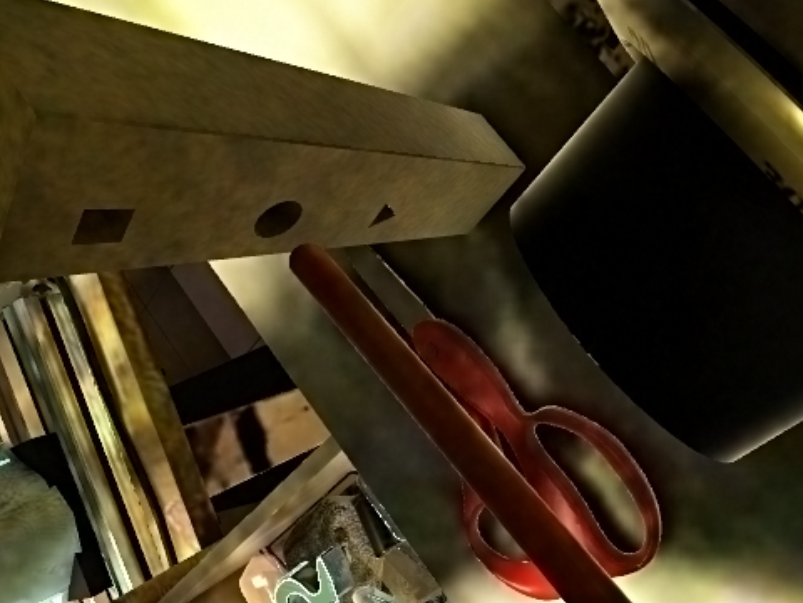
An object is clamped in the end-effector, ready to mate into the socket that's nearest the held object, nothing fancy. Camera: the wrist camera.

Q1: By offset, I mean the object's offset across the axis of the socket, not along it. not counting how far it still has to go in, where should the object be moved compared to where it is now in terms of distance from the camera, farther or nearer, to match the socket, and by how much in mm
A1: nearer, 4.1 mm
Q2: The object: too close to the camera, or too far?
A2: Too far
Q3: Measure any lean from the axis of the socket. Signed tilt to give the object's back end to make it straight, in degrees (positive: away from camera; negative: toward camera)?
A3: +14°
